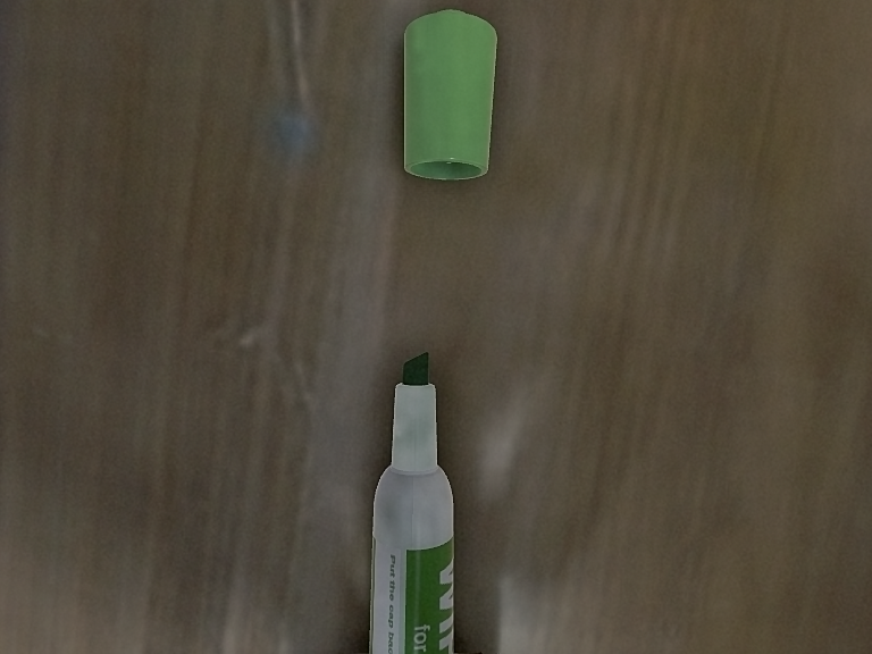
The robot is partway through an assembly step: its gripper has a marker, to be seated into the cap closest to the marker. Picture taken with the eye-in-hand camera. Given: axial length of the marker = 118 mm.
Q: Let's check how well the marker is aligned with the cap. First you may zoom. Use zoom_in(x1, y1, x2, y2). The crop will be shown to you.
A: zoom_in(180, 120, 610, 550)
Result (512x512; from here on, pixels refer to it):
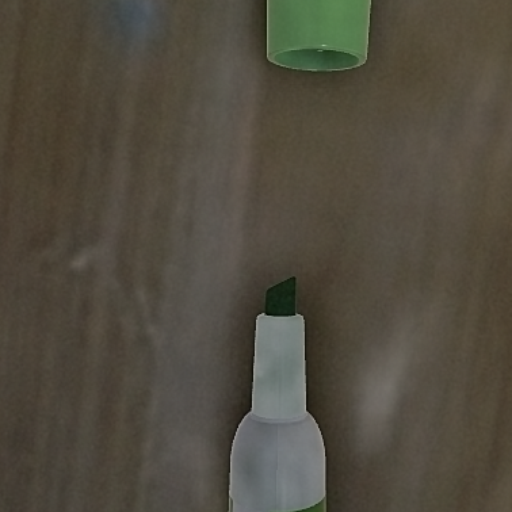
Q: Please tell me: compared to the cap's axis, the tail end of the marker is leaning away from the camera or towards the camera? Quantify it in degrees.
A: Towards, 3.8°
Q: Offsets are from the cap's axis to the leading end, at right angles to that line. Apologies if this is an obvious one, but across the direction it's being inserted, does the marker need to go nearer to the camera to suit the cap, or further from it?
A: nearer
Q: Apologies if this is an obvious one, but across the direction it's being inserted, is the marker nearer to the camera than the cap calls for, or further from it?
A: further
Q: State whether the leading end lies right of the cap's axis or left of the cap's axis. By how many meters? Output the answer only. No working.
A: Left, 0.0038 m
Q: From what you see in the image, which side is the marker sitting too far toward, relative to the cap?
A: The left
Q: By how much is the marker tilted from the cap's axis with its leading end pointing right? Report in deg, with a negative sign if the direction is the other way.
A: -0.9
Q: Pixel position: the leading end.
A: (286, 276)
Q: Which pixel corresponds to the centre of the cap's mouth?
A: (316, 60)
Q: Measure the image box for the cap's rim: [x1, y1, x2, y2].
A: [273, 48, 359, 69]
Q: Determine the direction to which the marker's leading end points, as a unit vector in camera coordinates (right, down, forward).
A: [0.02, -1.00, -0.01]
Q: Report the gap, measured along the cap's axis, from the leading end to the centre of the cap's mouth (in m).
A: 0.0348 m
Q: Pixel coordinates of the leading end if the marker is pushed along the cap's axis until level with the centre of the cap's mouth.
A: (292, 65)
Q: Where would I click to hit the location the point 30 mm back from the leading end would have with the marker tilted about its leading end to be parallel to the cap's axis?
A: (281, 448)
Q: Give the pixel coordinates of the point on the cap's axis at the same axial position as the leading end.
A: (309, 280)
